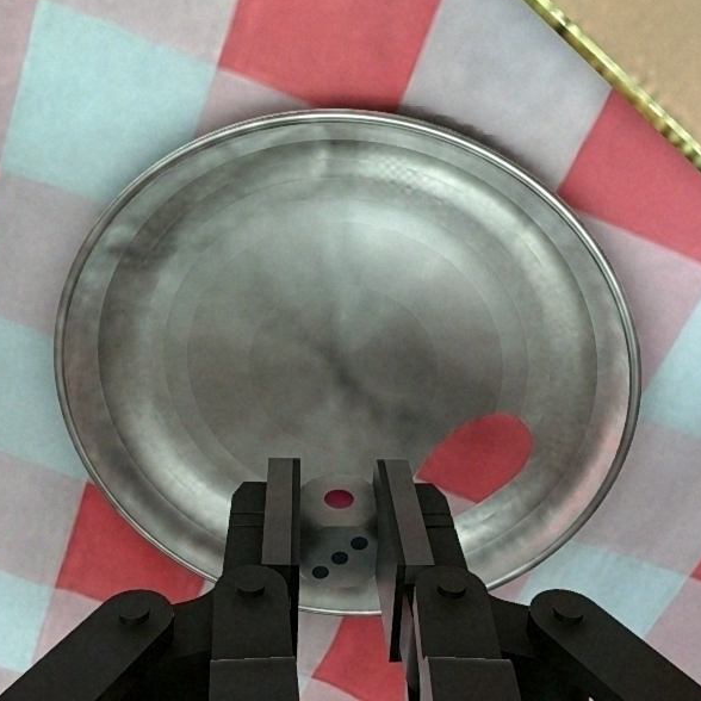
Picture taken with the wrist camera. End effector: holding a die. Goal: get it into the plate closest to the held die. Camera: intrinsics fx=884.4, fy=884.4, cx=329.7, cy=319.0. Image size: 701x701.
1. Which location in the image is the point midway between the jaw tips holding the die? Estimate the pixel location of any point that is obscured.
(337, 514)
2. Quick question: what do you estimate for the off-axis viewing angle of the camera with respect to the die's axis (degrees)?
40
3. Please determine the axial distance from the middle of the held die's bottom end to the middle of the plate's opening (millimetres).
21.4
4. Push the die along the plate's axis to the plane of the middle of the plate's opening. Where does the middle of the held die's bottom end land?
(344, 451)
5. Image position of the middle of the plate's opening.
(338, 400)
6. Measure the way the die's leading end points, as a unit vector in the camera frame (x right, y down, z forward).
[-0.04, -0.47, 0.88]
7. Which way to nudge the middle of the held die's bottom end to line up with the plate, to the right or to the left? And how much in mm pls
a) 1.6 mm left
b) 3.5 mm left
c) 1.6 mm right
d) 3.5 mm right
b
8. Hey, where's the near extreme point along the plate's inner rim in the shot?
(382, 125)
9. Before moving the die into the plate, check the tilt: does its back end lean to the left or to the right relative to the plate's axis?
Right
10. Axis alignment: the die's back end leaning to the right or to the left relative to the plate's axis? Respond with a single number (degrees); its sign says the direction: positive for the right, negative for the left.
8
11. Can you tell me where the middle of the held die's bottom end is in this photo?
(336, 504)
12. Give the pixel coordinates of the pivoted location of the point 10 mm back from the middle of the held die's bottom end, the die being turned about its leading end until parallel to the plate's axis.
(332, 532)
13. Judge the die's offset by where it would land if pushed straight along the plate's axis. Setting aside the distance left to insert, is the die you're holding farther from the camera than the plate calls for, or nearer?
Farther
